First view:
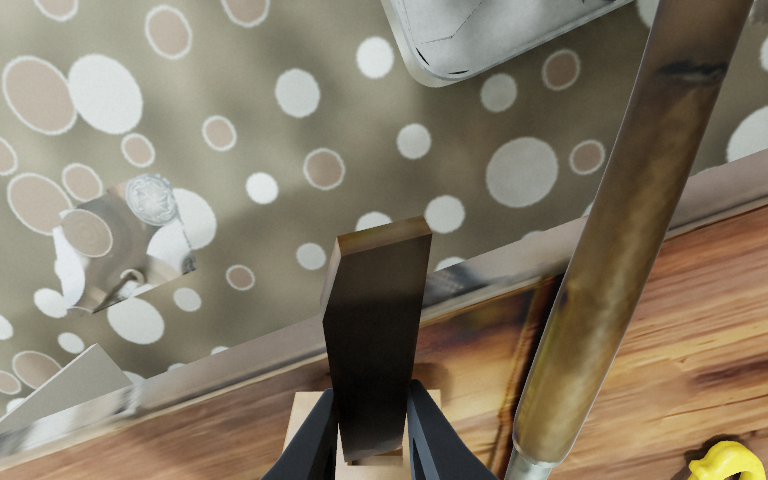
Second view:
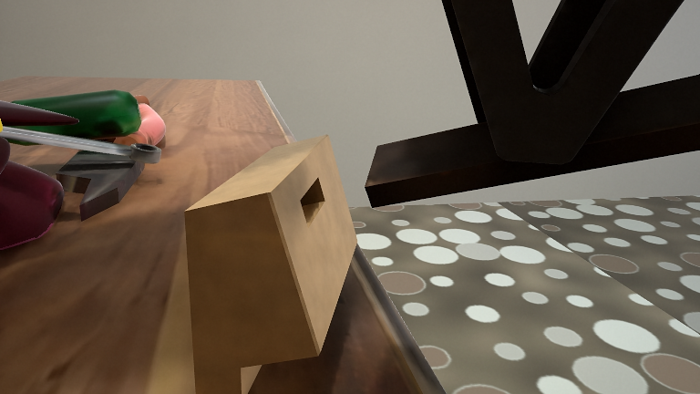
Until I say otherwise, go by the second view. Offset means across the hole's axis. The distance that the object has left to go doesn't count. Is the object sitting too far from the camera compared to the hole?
No

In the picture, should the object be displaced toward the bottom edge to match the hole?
Yes

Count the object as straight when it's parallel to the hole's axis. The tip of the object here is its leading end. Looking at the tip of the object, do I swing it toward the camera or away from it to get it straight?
Toward

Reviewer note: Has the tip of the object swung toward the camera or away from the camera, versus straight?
The tip has swung 5° away from the camera.

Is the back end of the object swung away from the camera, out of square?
No
